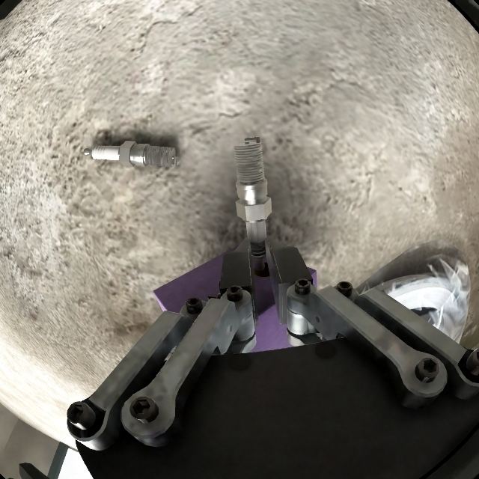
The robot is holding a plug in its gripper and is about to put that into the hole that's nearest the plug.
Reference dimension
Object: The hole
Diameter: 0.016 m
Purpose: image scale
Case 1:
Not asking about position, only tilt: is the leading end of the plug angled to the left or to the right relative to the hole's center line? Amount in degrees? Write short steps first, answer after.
Leading end at (259, 268)
50 mm back along its center line: (252, 188)
If it were straight, that would be at (242, 188)
The difference has a component of 8.8 px to the right
At about 1.94 px/mm, that's 8.8 / 1.94 = 4.5 mm
Its tail end leans asin(4.5 / 50) = 5° that way, so its leading end points to the left
Final answer: 5° left
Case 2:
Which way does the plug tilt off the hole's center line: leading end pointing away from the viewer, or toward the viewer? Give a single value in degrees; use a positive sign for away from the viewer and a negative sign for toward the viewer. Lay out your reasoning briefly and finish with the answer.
If it were straight, the plug would be seen about 58° from end-on
It's seen about 53° from end-on
Its tail end leans 58 - 53 = 5° toward the viewer, so its leading end points away from the viewer
Final answer: 5
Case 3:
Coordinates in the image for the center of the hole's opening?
(266, 269)
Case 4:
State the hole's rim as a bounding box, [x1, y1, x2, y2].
[253, 262, 279, 277]
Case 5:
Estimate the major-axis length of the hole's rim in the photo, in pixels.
26
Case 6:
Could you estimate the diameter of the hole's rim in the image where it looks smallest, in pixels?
14
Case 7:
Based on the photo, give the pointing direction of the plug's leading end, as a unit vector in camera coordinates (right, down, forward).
[0.12, 0.86, 0.49]
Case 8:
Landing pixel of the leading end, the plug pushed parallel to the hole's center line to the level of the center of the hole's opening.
(260, 270)
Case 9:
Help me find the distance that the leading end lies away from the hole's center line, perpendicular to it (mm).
4.0
